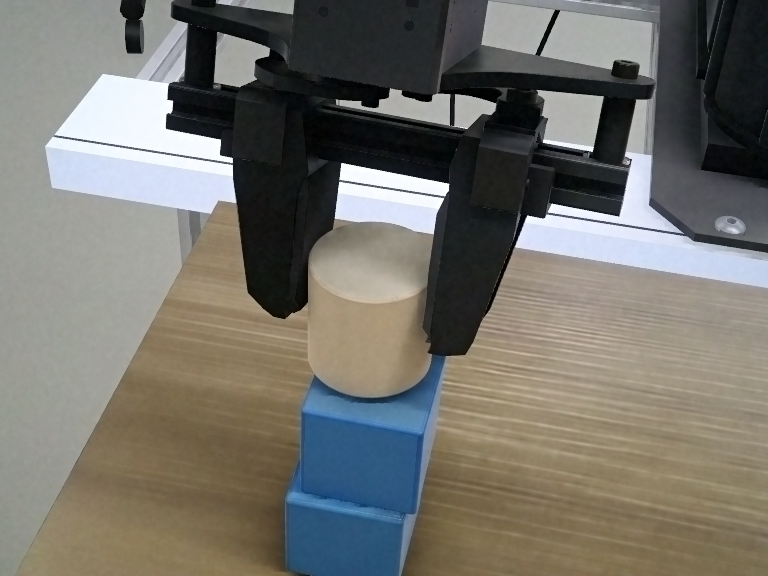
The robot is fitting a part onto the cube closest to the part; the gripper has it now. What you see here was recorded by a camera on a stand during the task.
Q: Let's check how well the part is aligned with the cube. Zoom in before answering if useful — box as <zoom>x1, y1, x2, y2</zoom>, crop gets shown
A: <zoom>240, 180, 530, 470</zoom>
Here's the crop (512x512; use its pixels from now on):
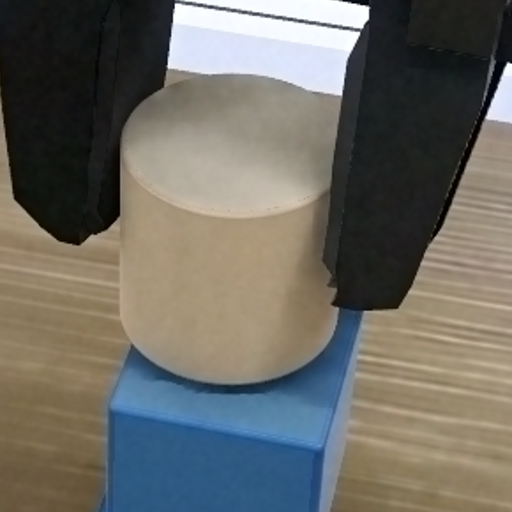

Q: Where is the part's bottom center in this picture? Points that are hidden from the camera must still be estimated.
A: (229, 309)

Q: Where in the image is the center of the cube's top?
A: (239, 353)

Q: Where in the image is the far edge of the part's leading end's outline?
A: (233, 238)

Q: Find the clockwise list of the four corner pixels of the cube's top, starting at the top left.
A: (160, 265), (366, 302), (326, 450), (104, 407)

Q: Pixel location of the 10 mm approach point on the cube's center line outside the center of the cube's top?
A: (242, 298)

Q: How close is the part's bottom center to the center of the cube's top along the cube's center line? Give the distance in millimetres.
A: 1.2 mm

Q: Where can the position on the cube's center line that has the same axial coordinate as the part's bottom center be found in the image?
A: (239, 347)

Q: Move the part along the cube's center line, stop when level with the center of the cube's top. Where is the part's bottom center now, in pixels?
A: (228, 316)

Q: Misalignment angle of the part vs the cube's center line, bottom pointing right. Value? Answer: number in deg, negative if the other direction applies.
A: 1

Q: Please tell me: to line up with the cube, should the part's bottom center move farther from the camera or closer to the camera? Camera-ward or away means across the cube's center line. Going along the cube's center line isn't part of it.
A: Closer

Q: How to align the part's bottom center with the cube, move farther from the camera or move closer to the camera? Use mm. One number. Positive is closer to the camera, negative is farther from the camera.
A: 7.1

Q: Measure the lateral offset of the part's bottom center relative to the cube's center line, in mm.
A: 7.3
